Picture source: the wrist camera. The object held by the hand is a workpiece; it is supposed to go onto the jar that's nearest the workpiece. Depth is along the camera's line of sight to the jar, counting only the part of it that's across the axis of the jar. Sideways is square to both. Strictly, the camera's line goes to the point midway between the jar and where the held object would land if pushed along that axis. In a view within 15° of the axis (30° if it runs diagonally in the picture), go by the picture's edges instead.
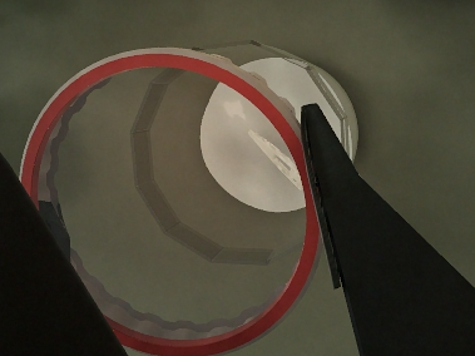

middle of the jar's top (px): (230, 156)
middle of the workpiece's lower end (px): (176, 197)
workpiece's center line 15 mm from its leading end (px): (159, 211)
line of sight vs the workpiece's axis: 23°
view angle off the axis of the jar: 19°
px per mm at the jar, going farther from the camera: 2.7
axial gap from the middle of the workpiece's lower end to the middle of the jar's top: 29 mm
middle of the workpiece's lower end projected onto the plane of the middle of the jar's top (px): (208, 179)
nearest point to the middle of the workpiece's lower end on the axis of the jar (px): (200, 169)

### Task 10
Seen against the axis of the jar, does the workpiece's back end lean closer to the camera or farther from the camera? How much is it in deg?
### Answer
closer, 5°

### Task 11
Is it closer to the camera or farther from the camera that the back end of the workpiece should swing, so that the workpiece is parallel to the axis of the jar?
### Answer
farther

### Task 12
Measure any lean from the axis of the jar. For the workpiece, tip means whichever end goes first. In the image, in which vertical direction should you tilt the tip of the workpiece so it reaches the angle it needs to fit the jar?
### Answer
Down

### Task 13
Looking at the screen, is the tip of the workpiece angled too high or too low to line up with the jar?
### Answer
Too high

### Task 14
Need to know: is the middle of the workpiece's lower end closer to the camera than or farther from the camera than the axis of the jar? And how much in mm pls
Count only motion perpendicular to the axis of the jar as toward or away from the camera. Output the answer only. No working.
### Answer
farther, 11 mm

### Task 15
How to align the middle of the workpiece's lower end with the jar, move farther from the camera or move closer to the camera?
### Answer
closer
